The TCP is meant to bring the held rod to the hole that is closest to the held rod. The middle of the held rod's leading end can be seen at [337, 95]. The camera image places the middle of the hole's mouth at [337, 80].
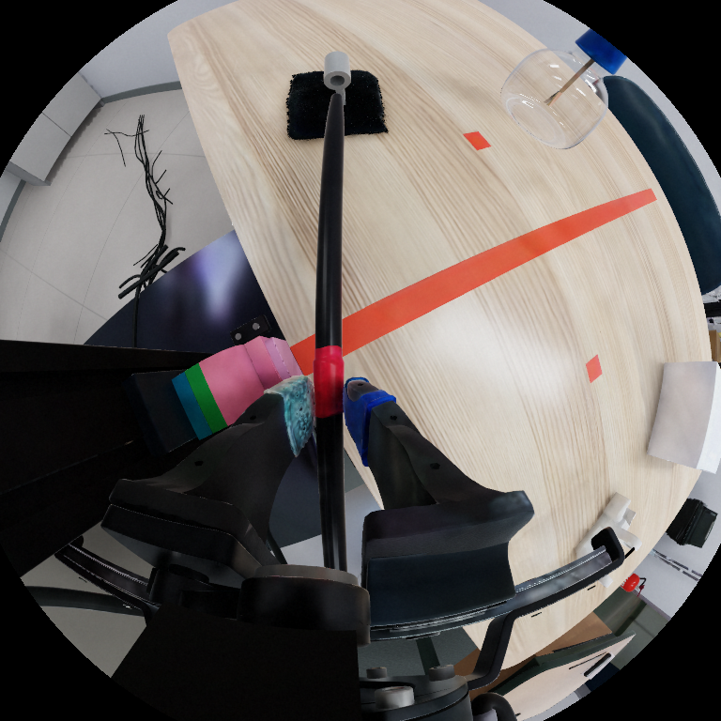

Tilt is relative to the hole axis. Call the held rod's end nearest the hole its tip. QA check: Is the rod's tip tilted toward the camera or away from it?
The tip is tilted 3° away from the camera.

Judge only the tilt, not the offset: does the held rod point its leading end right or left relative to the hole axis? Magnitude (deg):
3° right

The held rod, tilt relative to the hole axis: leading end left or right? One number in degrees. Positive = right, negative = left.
3

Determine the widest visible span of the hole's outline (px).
15

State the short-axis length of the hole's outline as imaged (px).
10

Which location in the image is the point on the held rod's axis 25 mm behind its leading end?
[335, 114]

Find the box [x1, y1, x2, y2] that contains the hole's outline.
[329, 75, 344, 85]

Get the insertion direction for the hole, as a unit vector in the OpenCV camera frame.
[-0.06, -1.00, -0.02]

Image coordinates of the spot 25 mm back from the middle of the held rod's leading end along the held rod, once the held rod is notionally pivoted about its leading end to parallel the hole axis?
[337, 116]

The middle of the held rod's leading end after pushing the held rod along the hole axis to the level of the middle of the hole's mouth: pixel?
[336, 80]

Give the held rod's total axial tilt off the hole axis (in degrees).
5
